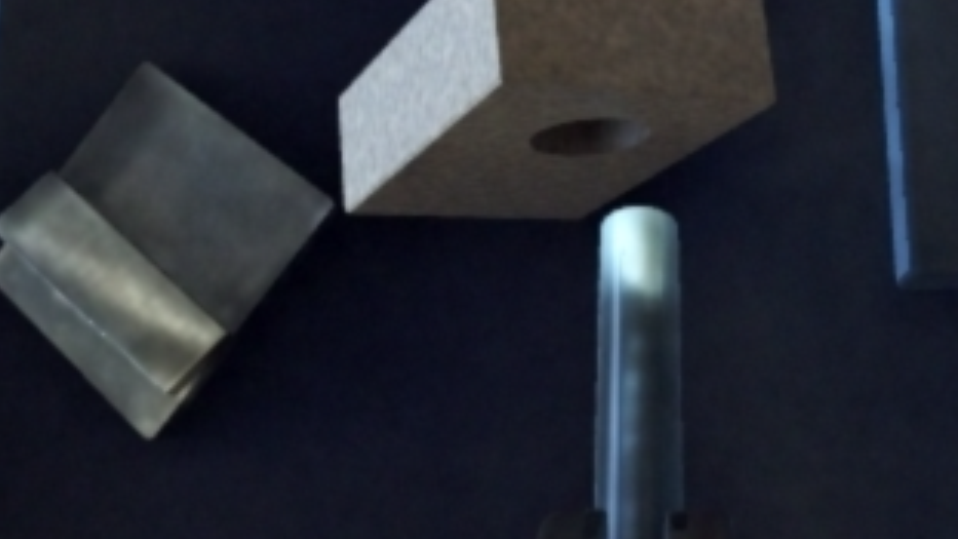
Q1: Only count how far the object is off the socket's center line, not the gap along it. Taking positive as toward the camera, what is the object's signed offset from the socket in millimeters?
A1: -2 mm

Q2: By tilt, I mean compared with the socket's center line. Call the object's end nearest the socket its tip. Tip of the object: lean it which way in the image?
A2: Left

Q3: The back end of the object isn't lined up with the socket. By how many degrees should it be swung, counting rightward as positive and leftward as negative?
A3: +6°

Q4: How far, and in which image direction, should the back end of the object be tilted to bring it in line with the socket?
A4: 6° to the right

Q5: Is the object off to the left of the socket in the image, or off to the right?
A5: It's off to the right.

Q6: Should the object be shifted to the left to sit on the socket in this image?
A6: Yes

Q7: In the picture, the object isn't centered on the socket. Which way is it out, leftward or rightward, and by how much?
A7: Rightward, 5 mm

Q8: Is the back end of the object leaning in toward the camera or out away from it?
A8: toward
